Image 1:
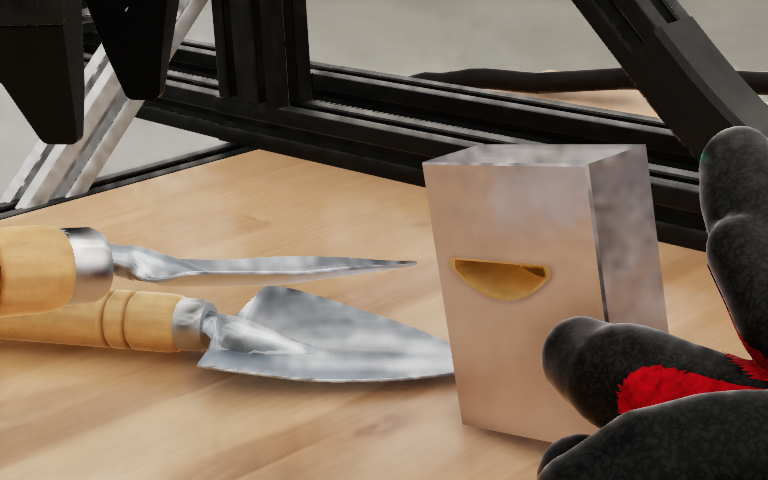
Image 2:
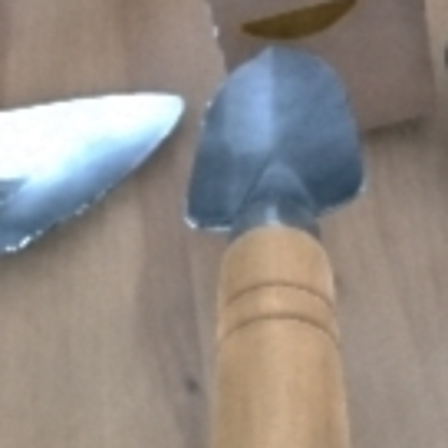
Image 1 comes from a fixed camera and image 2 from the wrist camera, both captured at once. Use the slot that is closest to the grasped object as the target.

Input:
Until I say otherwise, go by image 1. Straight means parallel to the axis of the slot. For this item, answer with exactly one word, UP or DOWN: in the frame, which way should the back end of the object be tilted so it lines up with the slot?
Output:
DOWN
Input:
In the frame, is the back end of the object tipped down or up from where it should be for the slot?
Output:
up
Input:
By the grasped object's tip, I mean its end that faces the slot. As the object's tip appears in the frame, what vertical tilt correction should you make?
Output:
Tip tilted up
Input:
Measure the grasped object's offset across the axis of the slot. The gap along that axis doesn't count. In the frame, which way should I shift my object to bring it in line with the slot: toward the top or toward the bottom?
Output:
bottom
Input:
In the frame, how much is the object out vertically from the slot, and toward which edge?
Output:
10.7 mm, toward the top edge
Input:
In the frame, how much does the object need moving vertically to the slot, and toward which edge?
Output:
10.7 mm, toward the bottom edge
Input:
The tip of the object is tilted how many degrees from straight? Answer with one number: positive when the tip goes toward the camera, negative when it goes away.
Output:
+2°
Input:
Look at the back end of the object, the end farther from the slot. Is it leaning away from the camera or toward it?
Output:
Away
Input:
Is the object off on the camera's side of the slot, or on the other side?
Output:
the other side
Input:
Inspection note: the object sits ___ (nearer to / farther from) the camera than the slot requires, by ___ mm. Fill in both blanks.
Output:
Farther from, 4.7 mm
